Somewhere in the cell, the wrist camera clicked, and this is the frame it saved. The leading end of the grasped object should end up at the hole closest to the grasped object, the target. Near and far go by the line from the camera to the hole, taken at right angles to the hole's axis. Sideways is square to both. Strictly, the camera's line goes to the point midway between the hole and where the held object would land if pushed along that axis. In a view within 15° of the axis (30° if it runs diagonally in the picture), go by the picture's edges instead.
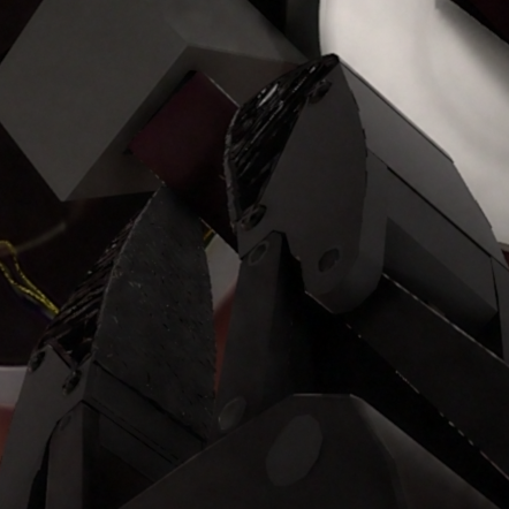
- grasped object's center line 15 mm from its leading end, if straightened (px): [201, 151]
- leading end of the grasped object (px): [162, 107]
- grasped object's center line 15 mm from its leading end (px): [207, 151]
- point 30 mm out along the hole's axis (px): [238, 201]
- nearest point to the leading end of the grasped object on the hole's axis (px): [163, 118]
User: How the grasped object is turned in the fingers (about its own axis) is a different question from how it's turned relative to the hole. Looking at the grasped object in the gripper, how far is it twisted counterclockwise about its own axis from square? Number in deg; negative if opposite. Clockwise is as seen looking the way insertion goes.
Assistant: -11
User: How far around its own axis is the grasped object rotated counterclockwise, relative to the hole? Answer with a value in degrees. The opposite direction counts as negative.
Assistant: -14
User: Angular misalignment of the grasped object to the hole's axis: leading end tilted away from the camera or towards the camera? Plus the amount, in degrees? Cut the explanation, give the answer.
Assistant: towards, 18°
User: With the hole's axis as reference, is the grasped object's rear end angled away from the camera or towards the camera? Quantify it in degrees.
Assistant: away, 18°
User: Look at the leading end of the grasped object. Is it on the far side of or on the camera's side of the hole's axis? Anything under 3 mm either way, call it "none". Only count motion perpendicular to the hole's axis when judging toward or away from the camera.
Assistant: camera's side
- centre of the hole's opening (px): [159, 114]
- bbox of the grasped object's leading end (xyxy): [125, 68, 199, 145]
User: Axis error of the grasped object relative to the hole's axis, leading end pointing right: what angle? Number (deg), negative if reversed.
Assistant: -4
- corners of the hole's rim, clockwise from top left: [189, 69], [200, 71], [132, 154], [120, 155]
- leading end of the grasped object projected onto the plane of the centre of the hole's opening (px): [158, 102]
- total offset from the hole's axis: 6.0 mm
